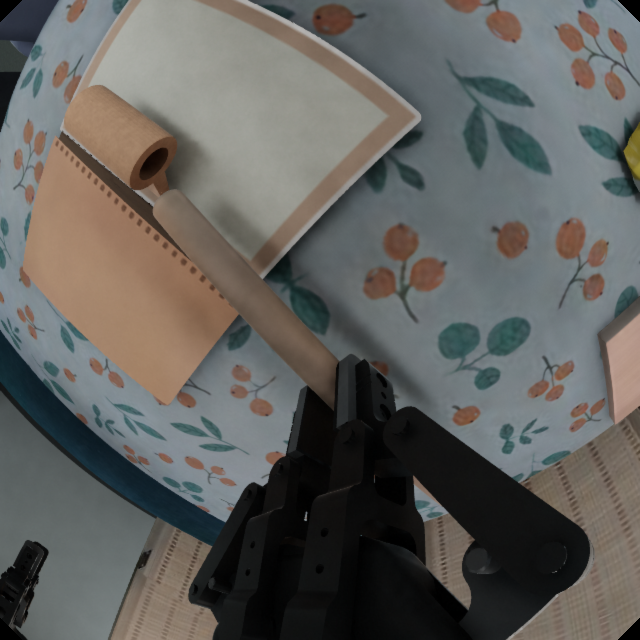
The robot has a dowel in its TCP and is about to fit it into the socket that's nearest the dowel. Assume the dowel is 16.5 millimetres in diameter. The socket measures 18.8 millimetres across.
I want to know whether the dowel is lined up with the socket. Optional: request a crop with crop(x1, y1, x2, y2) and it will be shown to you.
crop(40, 100, 290, 350)
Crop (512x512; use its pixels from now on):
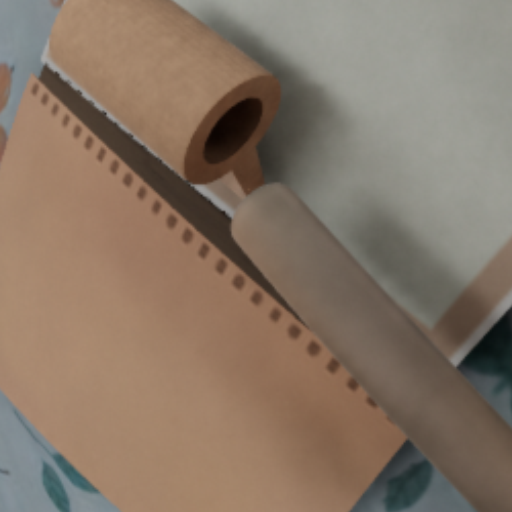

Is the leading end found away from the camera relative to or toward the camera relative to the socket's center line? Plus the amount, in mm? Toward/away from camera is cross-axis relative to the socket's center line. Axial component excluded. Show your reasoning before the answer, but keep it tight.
Leading end at (253, 202), socket at (233, 131)
Gap along the axis ≈ 18.6 mm
Pushed straight in, it lands at (199, 157)
Its miss has a component of 8.7 px toward the camera
Scale that way ≈ 1.93 px/mm
Offset = 8.7 / 1.93 = 4.5 mm
Final answer: 4.5 mm toward

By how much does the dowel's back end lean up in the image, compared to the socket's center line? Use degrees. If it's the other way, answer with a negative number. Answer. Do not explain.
-7

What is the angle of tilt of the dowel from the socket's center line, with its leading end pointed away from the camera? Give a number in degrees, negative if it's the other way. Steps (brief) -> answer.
If it were straight, the dowel would be seen about 67° from end-on
It's seen about 59° from end-on
Its back end leans 67 - 59 = 8° toward the camera, so its leading end points away from the camera
Final answer: 8

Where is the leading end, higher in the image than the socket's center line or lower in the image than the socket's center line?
lower

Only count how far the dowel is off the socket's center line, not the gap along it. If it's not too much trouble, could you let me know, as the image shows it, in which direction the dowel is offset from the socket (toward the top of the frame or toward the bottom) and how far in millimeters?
Toward the bottom of the frame, 9.5 mm

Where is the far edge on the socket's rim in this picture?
(245, 142)

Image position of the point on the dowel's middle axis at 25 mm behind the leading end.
(319, 278)

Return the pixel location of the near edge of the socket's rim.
(220, 118)

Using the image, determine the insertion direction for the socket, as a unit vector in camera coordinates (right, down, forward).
[-0.74, -0.62, -0.26]

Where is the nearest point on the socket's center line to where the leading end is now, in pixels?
(286, 174)

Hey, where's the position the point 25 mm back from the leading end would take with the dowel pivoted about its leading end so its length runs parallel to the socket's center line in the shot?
(333, 270)
